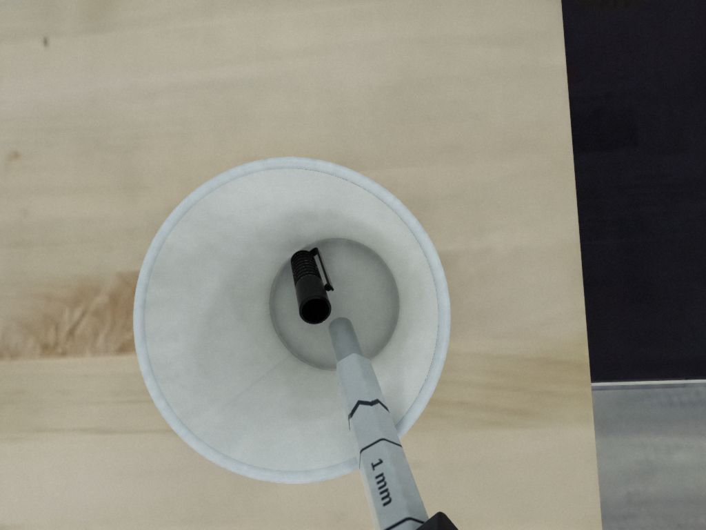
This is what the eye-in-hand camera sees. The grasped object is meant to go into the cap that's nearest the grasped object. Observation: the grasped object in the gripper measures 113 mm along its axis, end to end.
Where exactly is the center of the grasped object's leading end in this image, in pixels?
(340, 328)
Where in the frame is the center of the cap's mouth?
(315, 310)
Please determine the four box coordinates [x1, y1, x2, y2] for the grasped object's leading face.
[328, 317, 352, 339]
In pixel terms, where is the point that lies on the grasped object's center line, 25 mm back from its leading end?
(352, 366)
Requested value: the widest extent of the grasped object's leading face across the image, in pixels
25
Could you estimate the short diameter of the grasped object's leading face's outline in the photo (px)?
22
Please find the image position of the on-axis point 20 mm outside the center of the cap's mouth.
(323, 339)
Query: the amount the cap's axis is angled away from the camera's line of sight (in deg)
31
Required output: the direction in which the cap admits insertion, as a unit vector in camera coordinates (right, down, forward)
[-0.20, -0.42, 0.89]
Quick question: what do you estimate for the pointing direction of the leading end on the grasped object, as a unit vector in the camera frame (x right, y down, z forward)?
[-0.17, -0.35, 0.92]
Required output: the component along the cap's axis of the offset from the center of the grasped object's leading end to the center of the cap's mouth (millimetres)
13.4
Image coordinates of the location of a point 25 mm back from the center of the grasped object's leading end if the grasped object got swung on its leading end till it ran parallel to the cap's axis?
(354, 371)
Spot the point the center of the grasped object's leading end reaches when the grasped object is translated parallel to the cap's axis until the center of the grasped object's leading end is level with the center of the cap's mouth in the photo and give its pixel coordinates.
(334, 309)
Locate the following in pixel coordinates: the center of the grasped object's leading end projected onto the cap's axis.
(320, 329)
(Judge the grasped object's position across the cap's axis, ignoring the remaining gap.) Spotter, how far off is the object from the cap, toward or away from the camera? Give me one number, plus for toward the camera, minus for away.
-2.1 mm
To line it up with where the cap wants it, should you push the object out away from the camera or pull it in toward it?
Pull in
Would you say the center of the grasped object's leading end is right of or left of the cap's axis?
Right
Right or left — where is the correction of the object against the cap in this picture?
Left
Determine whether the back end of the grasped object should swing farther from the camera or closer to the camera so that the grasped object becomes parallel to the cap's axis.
Farther
